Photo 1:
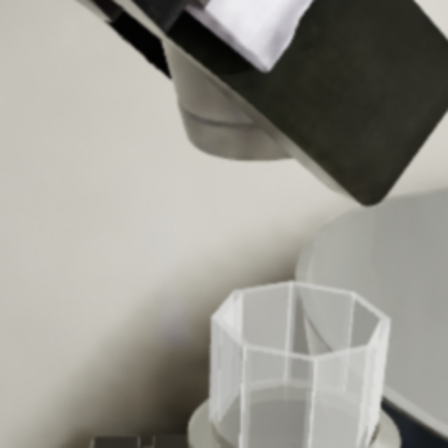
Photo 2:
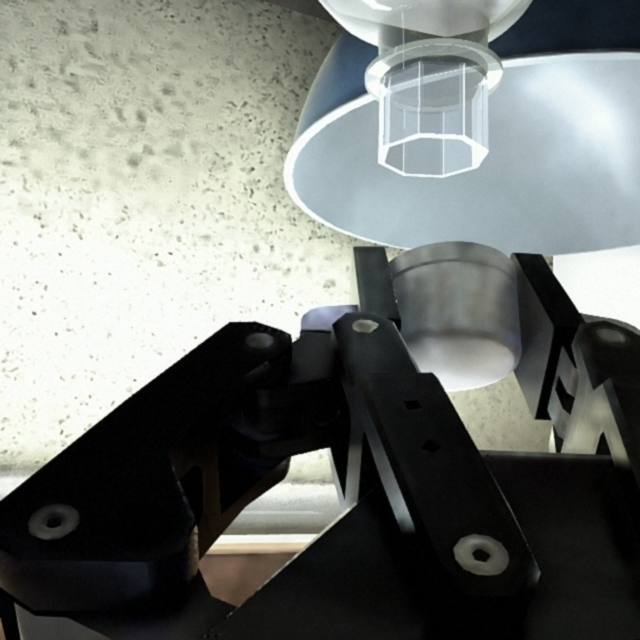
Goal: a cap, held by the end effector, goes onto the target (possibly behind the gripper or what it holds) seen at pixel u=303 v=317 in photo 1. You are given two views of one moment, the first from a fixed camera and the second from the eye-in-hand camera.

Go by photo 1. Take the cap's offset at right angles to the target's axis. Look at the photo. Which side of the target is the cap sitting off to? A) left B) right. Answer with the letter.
A
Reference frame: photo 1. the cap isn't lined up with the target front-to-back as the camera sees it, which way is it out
back, away from the camera
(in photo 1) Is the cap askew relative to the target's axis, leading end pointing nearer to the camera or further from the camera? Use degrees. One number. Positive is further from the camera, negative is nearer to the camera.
10
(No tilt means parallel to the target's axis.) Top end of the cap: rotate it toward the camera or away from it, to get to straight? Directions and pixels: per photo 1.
Away
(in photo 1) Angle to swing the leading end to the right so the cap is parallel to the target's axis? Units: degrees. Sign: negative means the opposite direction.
-16
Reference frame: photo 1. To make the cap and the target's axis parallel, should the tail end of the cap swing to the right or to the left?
right
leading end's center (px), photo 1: (301, 105)
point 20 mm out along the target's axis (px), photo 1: (313, 186)
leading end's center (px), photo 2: (445, 280)
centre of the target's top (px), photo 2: (431, 157)
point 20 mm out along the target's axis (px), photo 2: (430, 238)
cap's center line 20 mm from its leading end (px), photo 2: (451, 357)
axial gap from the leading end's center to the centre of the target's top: 30 mm
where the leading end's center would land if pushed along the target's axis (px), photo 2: (446, 157)
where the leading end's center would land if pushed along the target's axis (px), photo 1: (287, 308)
